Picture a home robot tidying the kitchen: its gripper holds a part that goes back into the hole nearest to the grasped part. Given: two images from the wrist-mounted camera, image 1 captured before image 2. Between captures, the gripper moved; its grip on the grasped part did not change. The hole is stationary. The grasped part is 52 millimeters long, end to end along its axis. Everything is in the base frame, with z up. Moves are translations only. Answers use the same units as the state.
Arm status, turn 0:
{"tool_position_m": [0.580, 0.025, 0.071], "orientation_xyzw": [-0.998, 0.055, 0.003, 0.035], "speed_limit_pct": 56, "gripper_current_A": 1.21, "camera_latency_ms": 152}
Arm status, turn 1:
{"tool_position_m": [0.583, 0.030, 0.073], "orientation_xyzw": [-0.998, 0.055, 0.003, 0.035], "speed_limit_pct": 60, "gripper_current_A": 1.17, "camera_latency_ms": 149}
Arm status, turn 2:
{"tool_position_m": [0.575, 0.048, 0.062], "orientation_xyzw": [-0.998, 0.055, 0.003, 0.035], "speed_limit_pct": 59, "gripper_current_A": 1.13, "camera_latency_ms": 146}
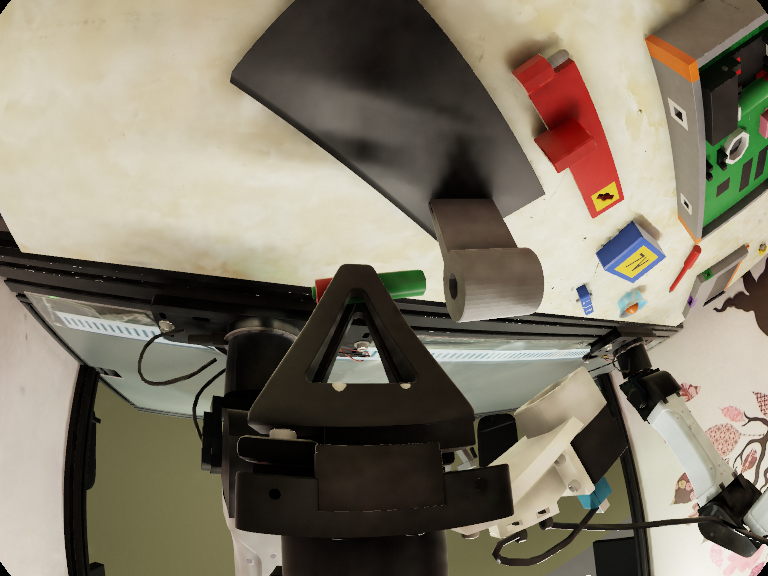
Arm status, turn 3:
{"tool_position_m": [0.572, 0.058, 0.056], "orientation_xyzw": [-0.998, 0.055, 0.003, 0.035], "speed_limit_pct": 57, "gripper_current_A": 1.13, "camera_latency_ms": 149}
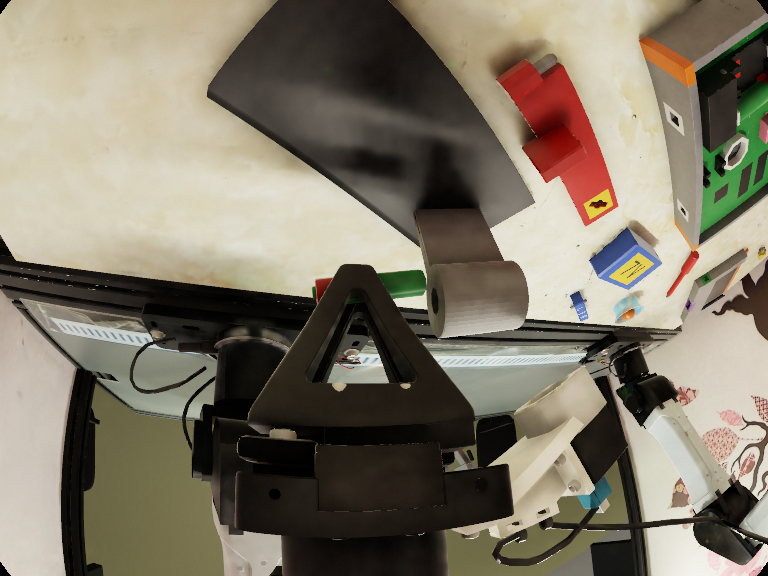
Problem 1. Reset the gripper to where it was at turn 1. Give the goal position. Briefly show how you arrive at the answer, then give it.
Now at [0.572, 0.058, 0.056]
Move by [0.011, -0.028, 0.017]
x: 0.572 + 0.011 = 0.583
y: 0.058 - 0.028 = 0.030
z: 0.056 + 0.017 = 0.073
Answer: [0.583, 0.030, 0.073]
